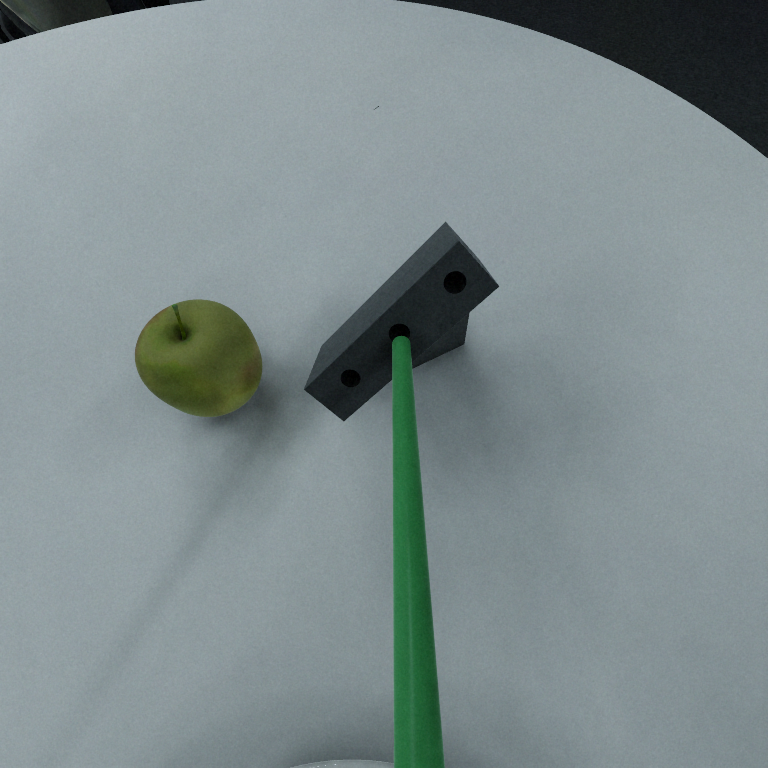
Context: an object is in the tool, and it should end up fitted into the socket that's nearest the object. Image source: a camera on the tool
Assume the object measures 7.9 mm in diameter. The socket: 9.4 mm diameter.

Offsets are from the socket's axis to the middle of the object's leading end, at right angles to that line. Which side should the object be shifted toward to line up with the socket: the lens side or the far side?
the lens side

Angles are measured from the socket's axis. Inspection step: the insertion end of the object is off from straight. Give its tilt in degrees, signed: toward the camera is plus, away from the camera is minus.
4.5°

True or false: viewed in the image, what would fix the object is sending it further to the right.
False
